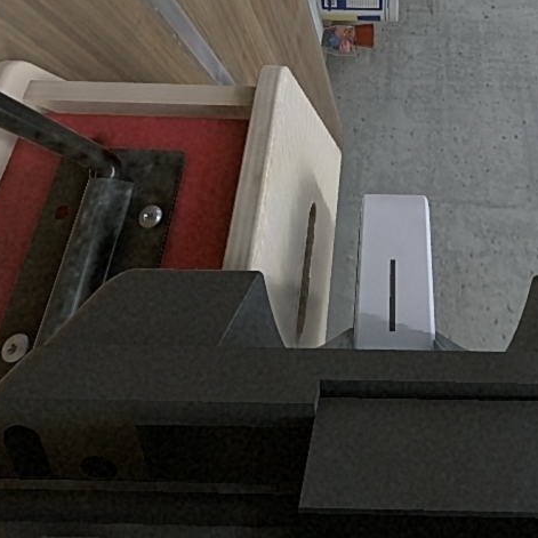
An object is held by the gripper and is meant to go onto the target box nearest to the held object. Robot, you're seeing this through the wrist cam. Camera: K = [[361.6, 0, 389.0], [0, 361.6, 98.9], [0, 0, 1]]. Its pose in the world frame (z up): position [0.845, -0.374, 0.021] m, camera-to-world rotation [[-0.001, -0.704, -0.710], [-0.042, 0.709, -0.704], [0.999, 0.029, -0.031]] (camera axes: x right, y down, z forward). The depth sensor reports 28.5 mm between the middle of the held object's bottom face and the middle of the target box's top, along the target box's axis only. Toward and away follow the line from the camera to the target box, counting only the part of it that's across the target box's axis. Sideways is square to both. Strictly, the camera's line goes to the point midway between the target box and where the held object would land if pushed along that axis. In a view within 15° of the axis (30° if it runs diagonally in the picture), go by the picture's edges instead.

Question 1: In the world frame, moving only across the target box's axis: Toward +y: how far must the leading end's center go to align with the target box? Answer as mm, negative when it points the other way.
-16.3
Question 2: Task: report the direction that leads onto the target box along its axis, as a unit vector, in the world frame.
[0.00, 0.00, -1.00]
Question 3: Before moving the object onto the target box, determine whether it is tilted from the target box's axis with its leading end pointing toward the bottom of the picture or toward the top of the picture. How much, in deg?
Down, 1°
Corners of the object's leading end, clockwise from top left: (360, 187), (370, 245), (363, 401), (344, 443)
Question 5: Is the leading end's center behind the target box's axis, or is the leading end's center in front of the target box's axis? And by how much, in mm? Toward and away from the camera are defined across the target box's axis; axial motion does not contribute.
Hard to tell from this view: probably between 9.0 mm in front and 2.0 mm behind. A closer look or another angle would help.
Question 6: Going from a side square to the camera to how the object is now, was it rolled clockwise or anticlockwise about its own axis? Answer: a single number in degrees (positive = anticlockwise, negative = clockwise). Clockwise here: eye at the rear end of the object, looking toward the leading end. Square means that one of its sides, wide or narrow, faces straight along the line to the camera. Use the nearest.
-5
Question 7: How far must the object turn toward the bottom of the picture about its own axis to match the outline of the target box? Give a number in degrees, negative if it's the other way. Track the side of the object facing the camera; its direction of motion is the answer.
13
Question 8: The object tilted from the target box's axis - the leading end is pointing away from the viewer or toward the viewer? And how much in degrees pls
Toward, 1°
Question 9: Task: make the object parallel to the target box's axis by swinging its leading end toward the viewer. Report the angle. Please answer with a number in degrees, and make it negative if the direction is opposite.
-1
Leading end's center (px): (362, 306)
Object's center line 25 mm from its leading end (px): (416, 307)
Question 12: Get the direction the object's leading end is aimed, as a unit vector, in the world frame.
[0.01, 0.03, -1.00]
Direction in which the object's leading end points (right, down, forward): [-1.00, -0.01, 0.01]
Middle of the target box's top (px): (307, 266)
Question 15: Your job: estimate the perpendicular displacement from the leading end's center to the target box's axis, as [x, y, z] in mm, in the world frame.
[1.3, -16.3, 0.0]
